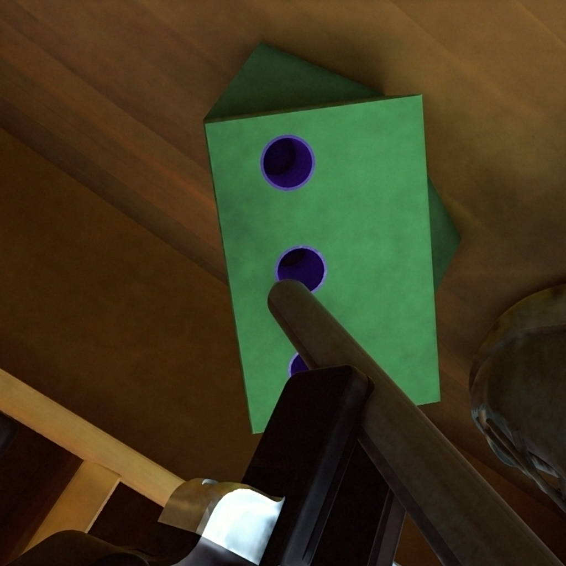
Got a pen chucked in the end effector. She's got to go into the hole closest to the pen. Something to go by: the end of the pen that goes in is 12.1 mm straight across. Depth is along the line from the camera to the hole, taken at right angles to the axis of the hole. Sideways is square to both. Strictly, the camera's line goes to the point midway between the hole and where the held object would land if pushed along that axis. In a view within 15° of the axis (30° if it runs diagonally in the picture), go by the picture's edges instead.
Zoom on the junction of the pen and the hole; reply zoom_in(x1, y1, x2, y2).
zoom_in(190, 210, 360, 380)
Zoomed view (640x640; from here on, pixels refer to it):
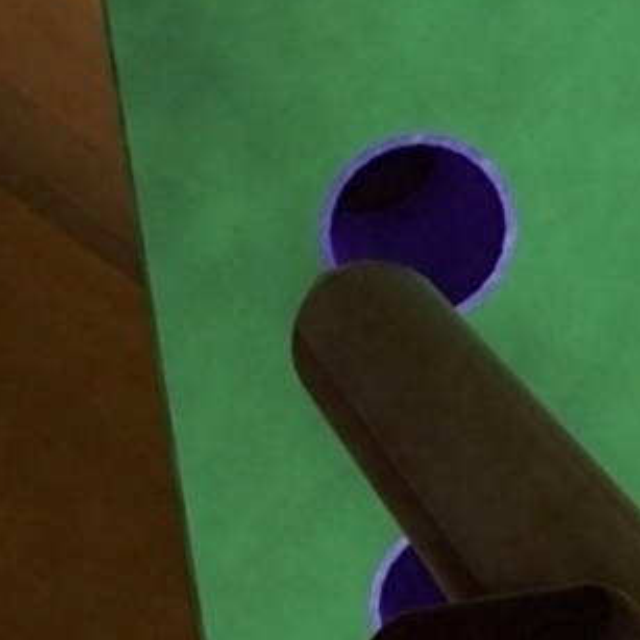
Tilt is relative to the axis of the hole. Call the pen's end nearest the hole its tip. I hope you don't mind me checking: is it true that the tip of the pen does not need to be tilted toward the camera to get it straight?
Yes
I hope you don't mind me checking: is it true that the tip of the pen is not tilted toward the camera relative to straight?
No
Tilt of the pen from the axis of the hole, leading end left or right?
Left
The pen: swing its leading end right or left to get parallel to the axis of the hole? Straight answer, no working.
Right
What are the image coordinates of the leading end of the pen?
(329, 287)
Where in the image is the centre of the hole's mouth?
(418, 231)
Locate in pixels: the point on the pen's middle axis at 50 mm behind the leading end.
(539, 550)
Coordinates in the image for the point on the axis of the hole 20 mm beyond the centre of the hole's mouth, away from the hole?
(456, 296)
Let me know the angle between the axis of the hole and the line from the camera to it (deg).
17 deg
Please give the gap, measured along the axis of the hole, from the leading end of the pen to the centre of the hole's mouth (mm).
15.9 mm
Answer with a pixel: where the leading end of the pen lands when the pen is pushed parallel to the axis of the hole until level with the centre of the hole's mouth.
(308, 235)
